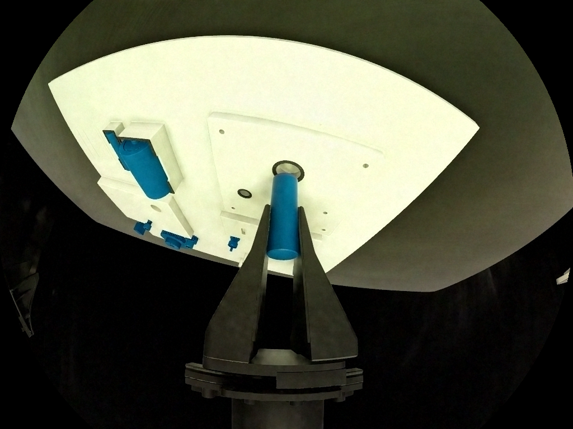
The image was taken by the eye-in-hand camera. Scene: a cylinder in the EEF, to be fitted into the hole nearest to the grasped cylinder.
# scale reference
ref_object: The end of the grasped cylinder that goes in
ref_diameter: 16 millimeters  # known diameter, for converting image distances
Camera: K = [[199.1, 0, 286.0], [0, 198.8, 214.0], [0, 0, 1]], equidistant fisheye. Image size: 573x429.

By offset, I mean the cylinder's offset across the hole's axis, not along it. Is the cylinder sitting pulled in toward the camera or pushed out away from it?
Pulled in toward the camera, 3.5 mm.

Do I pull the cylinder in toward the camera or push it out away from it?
Push it out away from the camera, 3.5 mm.

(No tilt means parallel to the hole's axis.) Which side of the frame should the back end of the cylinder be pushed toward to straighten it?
Left

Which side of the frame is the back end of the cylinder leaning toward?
Right
